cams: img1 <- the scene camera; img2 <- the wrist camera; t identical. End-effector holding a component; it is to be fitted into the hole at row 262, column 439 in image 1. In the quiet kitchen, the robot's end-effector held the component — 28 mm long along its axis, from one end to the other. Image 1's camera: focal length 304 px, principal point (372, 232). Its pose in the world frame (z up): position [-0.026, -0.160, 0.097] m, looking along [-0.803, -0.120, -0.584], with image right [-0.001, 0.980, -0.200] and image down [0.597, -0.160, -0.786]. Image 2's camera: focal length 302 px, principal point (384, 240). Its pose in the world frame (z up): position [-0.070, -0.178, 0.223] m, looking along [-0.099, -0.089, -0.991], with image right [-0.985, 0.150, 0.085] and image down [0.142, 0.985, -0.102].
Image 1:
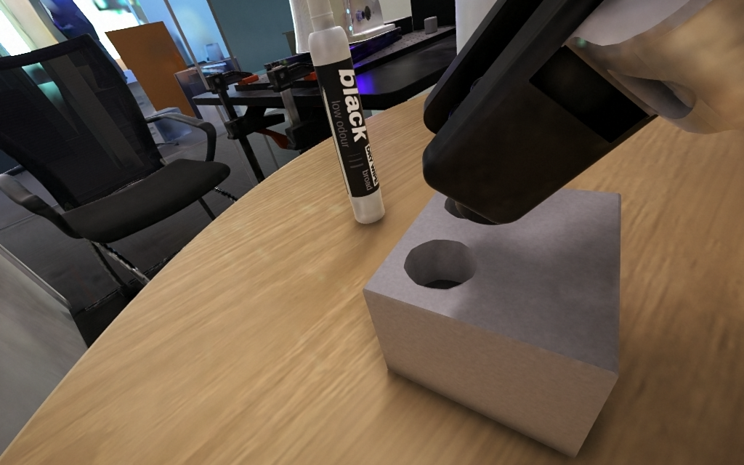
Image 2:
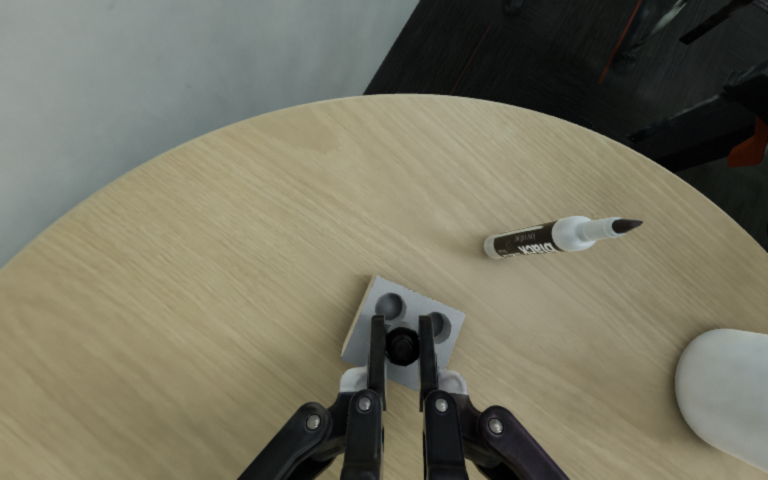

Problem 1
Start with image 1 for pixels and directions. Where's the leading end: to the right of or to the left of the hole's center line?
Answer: right
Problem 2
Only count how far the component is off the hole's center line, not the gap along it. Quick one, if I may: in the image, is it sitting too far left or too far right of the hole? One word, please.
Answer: right
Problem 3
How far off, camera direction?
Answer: 5.2 mm too far from the camera.
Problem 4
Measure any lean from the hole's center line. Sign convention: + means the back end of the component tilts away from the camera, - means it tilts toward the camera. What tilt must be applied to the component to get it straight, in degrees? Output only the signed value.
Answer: +7.3
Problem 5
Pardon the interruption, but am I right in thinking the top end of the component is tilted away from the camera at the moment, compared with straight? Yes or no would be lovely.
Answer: No
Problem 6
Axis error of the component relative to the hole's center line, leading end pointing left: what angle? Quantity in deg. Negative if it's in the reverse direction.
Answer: +1.1
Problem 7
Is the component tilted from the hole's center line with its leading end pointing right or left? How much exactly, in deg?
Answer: 1.1 deg left
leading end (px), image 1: (490, 202)
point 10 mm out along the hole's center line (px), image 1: (437, 232)
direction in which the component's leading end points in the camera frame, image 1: [0.21, 0.70, 0.68]
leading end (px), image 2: (401, 336)
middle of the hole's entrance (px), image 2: (390, 308)
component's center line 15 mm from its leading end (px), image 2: (402, 342)
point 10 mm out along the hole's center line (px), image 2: (392, 310)
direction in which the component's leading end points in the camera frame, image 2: [0.04, 0.09, 0.99]
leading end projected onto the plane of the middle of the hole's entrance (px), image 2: (398, 330)
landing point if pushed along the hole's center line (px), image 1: (489, 248)
